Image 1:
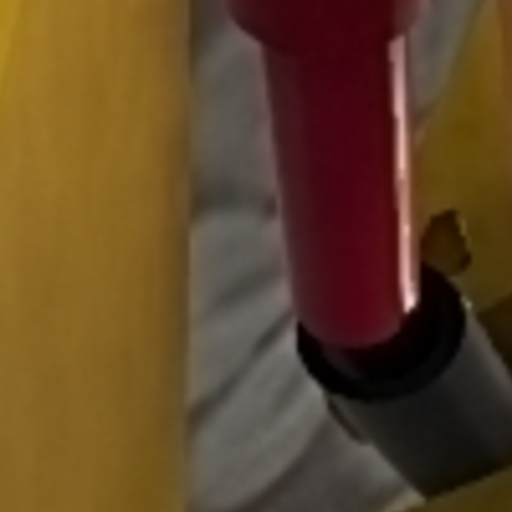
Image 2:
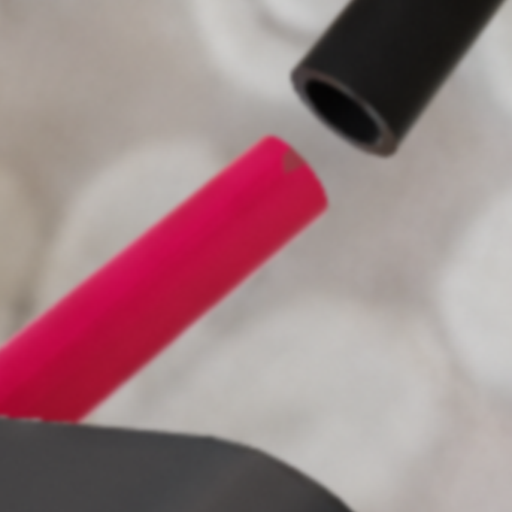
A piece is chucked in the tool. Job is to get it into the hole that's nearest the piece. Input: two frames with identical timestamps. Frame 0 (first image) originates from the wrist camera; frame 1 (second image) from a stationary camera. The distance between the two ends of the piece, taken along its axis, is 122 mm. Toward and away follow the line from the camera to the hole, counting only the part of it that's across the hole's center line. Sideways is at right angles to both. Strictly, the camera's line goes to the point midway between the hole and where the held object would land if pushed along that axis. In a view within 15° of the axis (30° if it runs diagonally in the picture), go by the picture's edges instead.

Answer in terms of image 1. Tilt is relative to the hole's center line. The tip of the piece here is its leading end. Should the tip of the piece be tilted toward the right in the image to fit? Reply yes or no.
yes
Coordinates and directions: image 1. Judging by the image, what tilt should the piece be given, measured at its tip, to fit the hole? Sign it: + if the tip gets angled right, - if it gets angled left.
13°
